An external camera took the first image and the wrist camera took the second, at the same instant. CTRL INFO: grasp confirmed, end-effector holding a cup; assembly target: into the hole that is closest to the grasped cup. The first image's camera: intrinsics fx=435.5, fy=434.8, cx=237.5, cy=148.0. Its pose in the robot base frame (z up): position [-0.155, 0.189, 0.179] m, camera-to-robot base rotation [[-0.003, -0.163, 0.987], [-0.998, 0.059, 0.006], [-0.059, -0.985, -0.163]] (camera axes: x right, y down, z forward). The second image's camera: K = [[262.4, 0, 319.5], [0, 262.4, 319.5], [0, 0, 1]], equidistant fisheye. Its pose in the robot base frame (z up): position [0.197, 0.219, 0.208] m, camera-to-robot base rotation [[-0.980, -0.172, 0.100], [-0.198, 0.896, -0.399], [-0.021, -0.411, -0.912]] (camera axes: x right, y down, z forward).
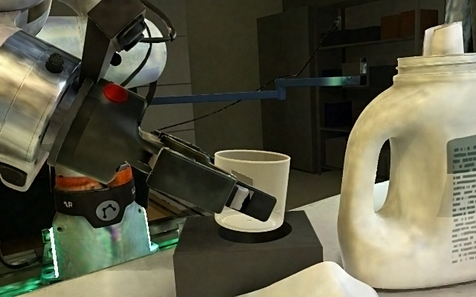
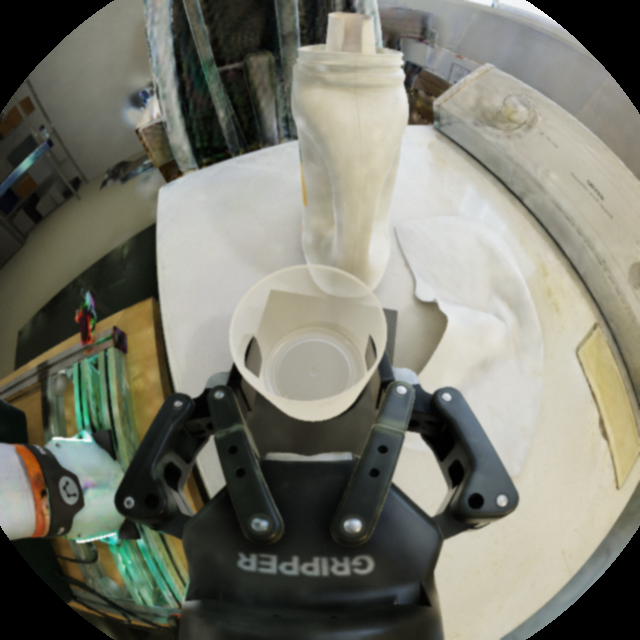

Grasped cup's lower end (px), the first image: [248, 222]
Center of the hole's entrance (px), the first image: [254, 229]
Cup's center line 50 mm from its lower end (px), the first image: [251, 166]
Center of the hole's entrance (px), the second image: [319, 368]
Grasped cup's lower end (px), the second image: [313, 373]
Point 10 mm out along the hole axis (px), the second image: [318, 364]
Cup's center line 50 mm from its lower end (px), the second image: [308, 335]
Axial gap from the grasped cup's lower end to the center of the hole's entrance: 5.7 mm
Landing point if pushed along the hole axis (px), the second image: [314, 375]
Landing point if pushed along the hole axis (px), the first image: [249, 228]

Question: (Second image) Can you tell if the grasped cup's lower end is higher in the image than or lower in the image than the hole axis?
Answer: Lower

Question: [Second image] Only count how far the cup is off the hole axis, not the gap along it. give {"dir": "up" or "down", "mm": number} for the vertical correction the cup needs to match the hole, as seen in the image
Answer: {"dir": "up", "mm": 4.2}

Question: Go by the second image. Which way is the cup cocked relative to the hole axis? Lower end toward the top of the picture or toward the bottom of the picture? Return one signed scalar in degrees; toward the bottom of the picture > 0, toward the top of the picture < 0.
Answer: 6

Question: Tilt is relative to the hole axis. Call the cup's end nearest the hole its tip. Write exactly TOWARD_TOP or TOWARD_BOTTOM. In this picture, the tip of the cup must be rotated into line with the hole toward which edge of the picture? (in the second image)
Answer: TOWARD_TOP

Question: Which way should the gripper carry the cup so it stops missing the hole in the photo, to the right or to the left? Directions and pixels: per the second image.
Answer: It should carry it to the right.

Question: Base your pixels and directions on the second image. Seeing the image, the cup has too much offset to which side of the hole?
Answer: The left
